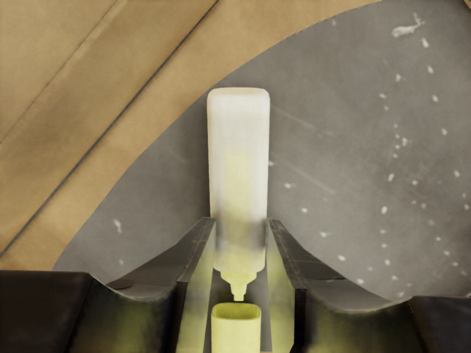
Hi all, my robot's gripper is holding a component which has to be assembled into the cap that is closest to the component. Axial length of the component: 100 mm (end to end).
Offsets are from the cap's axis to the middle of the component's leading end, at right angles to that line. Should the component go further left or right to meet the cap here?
left
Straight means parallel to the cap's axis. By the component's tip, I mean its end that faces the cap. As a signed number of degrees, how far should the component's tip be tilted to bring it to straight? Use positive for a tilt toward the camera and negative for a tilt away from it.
+16°
